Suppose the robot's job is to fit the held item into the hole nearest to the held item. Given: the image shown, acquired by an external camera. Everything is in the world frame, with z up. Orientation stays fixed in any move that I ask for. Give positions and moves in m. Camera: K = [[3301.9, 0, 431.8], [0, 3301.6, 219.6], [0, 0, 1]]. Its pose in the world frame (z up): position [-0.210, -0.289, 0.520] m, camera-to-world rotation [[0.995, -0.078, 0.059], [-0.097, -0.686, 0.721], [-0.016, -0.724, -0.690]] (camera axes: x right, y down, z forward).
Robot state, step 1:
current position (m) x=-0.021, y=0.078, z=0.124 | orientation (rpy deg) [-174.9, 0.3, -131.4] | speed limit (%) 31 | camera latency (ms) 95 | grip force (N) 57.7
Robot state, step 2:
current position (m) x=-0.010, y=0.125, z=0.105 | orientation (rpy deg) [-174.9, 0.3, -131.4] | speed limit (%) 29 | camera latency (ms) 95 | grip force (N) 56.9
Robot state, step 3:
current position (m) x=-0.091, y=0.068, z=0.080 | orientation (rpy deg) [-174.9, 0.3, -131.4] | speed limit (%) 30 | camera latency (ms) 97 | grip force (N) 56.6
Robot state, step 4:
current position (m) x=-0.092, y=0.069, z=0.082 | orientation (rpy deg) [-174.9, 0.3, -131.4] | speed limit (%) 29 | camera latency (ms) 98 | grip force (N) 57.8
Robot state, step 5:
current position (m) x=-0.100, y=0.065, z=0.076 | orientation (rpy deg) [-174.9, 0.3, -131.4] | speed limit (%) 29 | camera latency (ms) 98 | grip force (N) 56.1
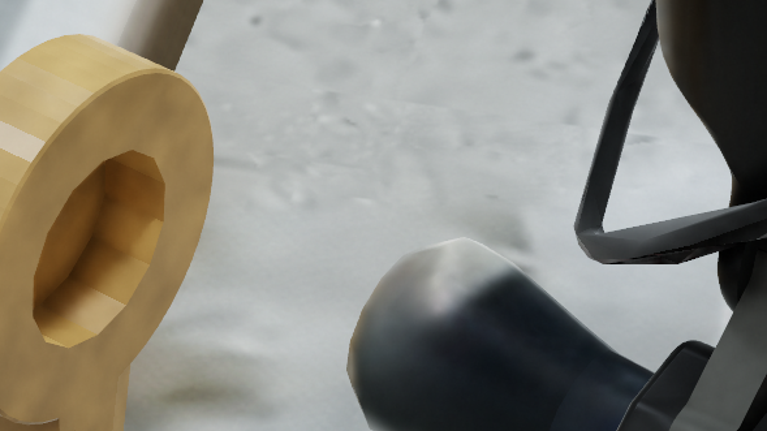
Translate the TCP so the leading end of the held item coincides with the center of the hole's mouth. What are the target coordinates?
x=-0.154, y=0.097, z=0.068

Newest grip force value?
56.1 N

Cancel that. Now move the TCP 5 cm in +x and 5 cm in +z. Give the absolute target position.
x=-0.050, y=0.065, z=0.126

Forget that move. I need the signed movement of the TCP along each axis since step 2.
x=-0.090, y=-0.060, z=-0.029
